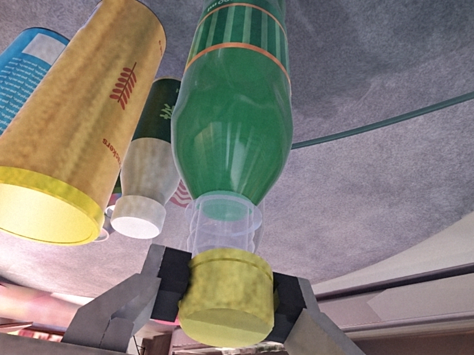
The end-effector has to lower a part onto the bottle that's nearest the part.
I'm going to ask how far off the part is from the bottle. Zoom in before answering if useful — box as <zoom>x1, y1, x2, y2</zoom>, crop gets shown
<zoom>160, 180, 330, 350</zoom>
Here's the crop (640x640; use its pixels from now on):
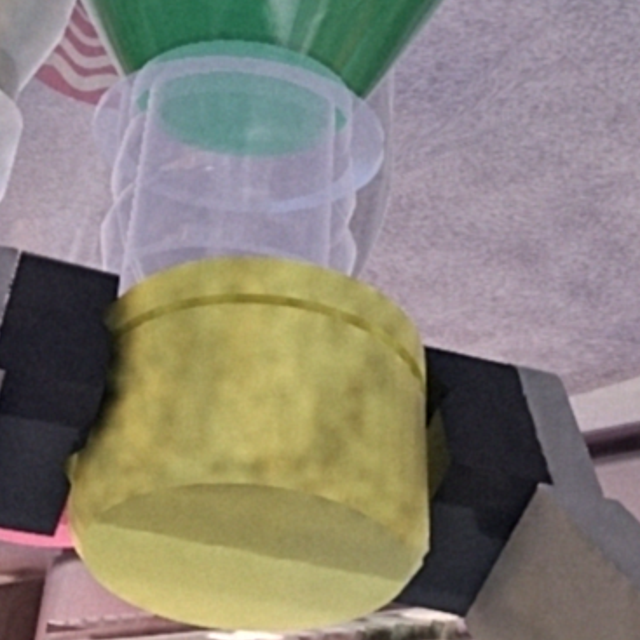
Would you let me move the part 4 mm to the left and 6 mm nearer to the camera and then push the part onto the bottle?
No. That move goes the wrong way. Tilt the part's tail end 14° further from the camera, pivoting on its leading end. Shift the part 4 mm to the left and 6 mm further from the camera. Then push it straight on.
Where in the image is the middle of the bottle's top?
(223, 290)
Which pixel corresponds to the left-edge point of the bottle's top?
(101, 280)
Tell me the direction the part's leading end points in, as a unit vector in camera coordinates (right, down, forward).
[0.05, -0.64, 0.77]
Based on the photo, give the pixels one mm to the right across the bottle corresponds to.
9.6
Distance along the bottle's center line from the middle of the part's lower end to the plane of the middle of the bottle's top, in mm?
9 mm
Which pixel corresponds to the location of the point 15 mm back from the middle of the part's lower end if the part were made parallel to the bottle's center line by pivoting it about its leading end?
(247, 526)
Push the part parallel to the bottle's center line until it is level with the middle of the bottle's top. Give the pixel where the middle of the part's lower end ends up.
(267, 269)
